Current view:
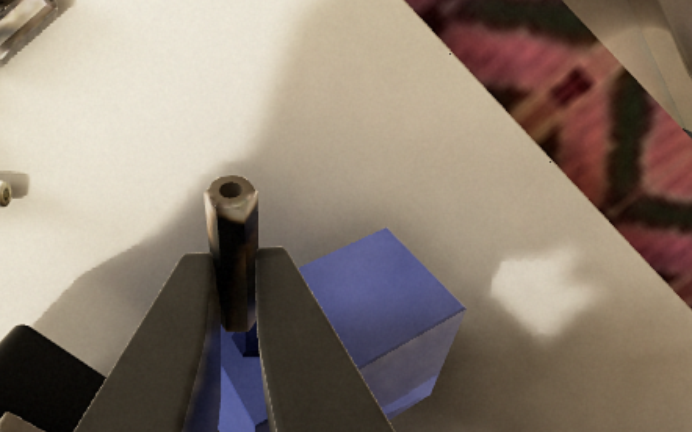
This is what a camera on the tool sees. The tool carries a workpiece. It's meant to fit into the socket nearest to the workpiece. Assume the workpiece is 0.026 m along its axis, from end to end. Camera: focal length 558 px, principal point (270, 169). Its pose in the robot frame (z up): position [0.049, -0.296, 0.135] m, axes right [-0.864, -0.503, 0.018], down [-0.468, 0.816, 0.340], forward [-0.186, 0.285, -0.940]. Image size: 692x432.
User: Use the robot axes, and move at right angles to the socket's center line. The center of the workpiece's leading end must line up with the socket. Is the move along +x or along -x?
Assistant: -x
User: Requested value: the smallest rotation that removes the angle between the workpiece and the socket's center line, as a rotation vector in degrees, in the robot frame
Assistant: [0, 0, 0]
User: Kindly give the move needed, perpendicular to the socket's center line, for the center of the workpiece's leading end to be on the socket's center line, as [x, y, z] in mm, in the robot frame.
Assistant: [-2.1, -2.1, -1.9]
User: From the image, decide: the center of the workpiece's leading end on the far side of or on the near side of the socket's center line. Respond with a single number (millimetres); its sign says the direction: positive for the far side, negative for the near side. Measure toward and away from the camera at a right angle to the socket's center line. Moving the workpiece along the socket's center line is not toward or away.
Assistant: -2.0
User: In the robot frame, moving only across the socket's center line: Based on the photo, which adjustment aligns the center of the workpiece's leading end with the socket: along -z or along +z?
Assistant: -z
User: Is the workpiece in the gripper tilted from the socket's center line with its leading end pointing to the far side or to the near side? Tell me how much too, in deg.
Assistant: 0.1° to the near side
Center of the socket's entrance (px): (257, 336)
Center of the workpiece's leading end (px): (237, 317)
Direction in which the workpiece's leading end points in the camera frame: [-0.01, 0.75, 0.66]
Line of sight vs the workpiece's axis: 33.7°
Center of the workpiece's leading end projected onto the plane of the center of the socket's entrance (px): (239, 348)
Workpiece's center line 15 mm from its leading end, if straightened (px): (235, 251)
